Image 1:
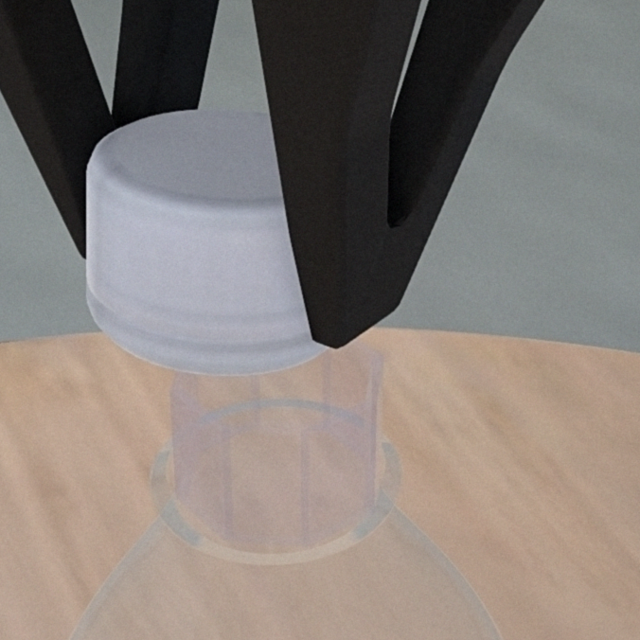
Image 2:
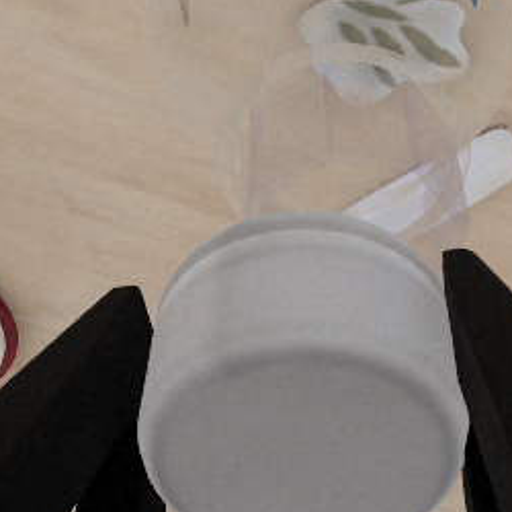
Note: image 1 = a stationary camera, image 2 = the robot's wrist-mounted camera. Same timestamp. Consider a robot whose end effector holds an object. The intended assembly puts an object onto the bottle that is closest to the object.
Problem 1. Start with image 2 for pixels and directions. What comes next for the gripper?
Swing the object's back end 7° to the far side, pivoting on its leading end. Move the object 5.8 mm right and 3.8 mm to the near side. Then guide it straight on.
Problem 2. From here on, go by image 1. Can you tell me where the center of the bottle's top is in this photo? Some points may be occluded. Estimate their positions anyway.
[277, 372]
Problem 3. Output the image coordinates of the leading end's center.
[220, 318]
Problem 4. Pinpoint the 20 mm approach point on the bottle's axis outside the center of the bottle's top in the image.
[275, 232]
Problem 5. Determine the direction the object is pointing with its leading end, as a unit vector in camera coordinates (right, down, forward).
[-0.06, 0.89, 0.45]
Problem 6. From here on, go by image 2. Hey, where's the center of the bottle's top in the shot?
[352, 245]
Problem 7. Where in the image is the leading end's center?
[304, 319]
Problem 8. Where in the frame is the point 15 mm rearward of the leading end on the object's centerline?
[303, 416]
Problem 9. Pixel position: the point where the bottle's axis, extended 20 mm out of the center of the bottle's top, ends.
[361, 383]
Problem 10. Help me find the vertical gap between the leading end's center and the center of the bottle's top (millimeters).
7.6
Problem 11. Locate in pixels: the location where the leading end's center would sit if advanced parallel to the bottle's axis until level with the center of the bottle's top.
[303, 271]
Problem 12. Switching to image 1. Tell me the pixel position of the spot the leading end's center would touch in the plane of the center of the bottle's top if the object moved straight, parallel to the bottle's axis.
[222, 369]
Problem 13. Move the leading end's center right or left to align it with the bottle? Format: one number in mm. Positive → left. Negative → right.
-6.8
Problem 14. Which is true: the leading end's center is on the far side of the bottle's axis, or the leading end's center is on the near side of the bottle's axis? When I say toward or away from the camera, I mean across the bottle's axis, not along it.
Far side
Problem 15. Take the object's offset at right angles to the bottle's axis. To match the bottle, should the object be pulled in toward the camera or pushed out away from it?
Pulled in
